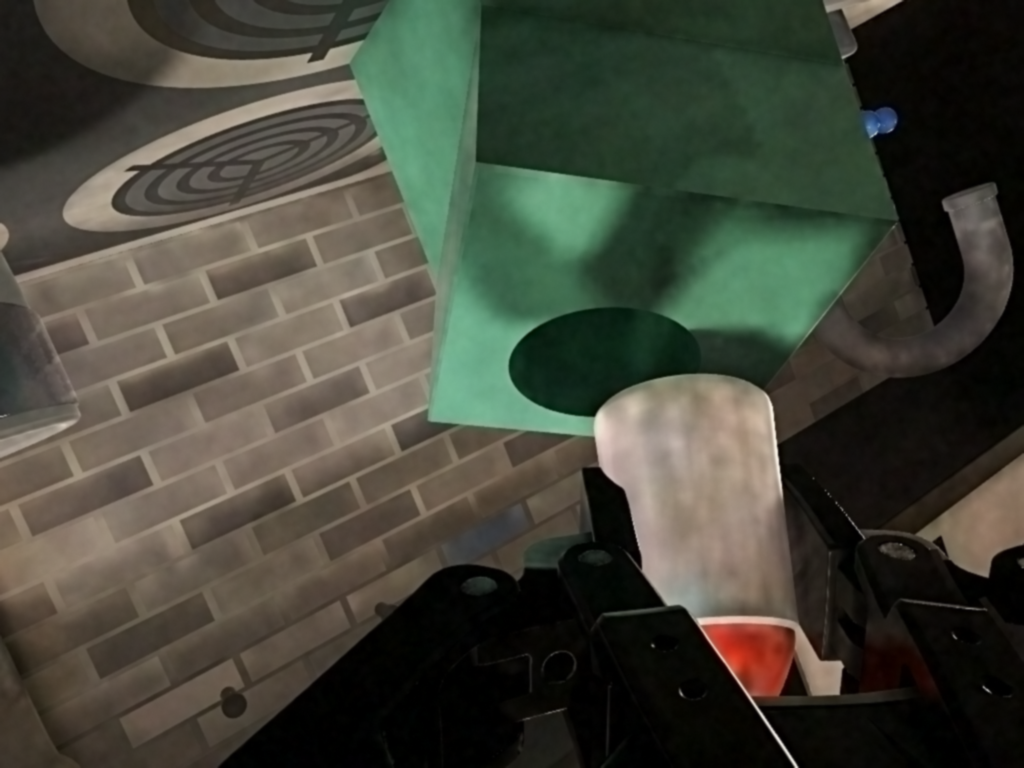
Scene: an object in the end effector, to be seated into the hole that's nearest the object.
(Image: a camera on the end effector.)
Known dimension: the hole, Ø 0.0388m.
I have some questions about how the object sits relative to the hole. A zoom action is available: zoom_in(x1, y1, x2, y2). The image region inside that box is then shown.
zoom_in(450, 230, 940, 720)
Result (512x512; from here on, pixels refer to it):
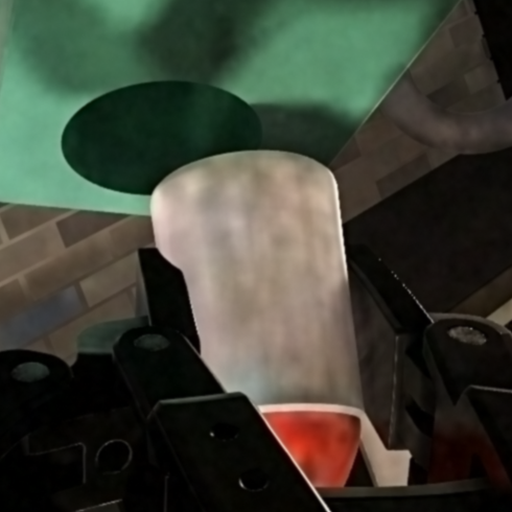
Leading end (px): [240, 187]
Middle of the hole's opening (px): [160, 143]
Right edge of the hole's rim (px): [262, 132]
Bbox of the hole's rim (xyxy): [61, 81, 262, 194]
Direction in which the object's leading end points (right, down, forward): [-0.03, -0.89, 0.45]
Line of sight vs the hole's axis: 55.6 deg
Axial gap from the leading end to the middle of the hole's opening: 0.6 cm
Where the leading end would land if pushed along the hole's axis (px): [237, 162]
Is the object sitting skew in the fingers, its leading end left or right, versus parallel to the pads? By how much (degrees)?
Left, 0.4 deg
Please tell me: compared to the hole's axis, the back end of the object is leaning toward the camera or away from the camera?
Away
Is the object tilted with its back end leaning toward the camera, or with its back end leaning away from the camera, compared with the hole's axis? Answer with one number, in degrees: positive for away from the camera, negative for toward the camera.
+7.2
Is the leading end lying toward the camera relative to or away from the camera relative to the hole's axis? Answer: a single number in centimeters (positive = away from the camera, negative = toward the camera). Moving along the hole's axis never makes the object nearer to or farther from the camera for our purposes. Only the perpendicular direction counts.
+0.9
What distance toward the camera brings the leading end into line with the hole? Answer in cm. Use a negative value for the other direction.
+0.9
